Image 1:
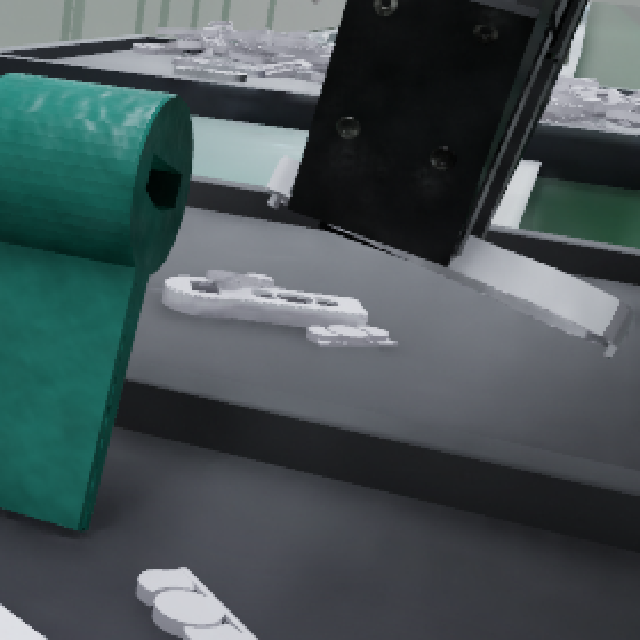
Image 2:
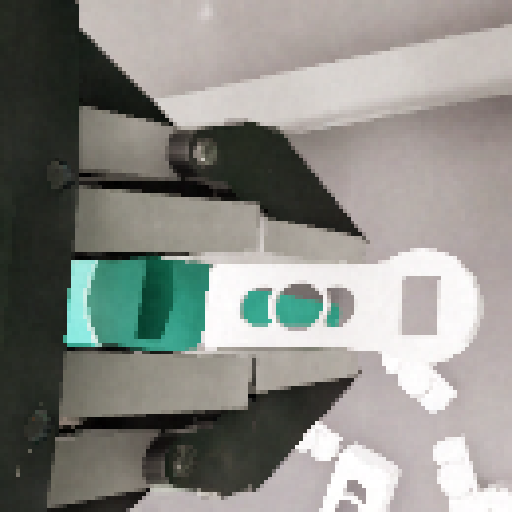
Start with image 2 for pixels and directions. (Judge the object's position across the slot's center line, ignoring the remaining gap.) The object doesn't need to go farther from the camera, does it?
Yes, it does.
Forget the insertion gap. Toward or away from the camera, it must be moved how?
Away from the camera
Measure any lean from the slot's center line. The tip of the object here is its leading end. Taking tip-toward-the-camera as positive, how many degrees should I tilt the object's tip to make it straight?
-15 degrees
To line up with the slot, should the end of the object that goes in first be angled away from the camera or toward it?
away
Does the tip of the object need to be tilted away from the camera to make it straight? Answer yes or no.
yes
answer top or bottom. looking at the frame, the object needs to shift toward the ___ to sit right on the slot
top
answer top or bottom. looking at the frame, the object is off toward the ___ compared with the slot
bottom
